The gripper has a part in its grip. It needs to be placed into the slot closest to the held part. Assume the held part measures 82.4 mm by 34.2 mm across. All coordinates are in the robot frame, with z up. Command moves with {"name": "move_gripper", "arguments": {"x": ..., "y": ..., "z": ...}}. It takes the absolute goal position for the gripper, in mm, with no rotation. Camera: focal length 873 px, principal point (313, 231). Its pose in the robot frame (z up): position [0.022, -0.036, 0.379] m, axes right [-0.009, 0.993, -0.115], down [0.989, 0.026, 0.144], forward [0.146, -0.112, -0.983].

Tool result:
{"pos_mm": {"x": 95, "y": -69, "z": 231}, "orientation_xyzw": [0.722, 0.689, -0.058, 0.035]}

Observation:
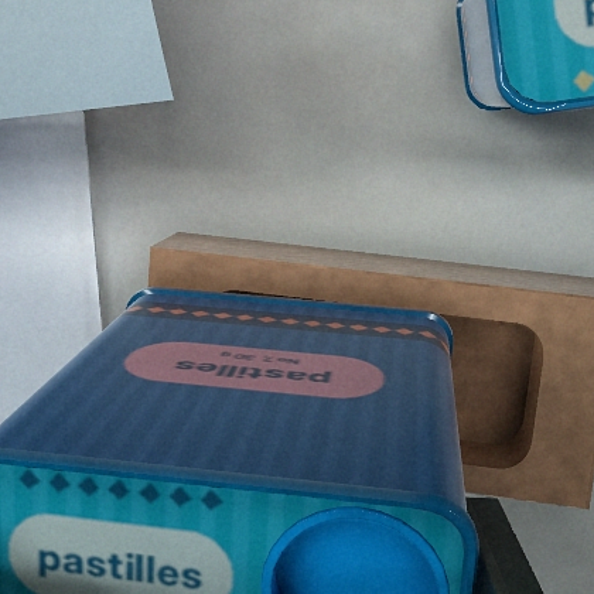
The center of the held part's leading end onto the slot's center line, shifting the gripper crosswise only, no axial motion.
{"name": "move_gripper", "arguments": {"x": 100, "y": -49, "z": 231}}
